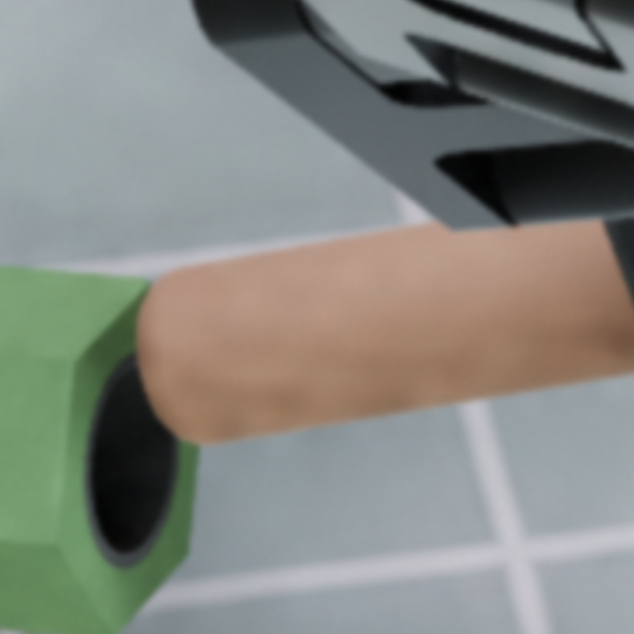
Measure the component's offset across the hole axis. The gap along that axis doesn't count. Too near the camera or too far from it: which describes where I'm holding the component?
Too near the camera.

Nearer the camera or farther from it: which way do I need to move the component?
Farther from it.

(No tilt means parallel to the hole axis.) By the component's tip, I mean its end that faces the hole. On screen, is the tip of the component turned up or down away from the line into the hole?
down

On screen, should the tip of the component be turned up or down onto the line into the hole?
up

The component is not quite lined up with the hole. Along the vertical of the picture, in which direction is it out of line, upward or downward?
Upward

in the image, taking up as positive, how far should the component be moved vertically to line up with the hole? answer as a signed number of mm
-9 mm

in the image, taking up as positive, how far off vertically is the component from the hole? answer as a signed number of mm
+9 mm
